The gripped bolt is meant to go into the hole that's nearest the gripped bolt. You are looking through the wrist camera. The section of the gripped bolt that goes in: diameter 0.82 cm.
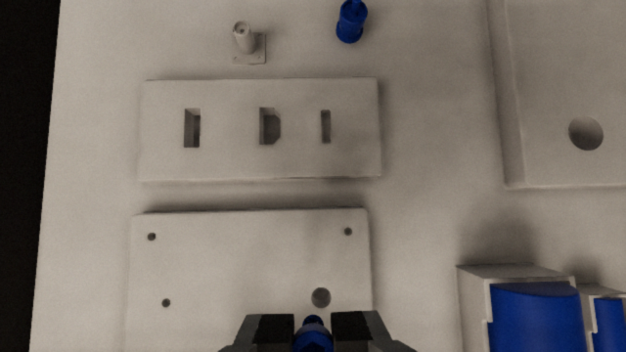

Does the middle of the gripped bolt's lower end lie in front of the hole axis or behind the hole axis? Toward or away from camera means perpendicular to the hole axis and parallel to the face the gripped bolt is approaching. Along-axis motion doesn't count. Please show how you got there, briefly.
Leading end at [313, 326], hole at [321, 297]
Gap along the axis ≈ 17.6 mm
Pushed straight in, it lands at [312, 307]
Its miss has a component of 8.6 px away from the viewer
Scale that way ≈ 2.32 px/mm
Offset = 8.6 / 2.32 = 3.7 mm
Answer: Behind

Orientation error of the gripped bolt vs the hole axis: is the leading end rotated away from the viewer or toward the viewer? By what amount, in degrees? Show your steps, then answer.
If it were straight, the gripped bolt would be seen about 25° from end-on
It's seen about 15° from end-on
Its back end leans 25 - 15 = 10° toward the viewer, so its leading end points away from the viewer
Answer: 10 degrees away

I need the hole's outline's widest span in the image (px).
21

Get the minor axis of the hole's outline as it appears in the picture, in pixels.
19

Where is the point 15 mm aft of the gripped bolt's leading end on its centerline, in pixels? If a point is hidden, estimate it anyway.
[313, 340]

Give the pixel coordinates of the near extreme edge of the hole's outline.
[320, 287]

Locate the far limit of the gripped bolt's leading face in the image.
[314, 338]

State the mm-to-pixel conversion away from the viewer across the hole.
2.3
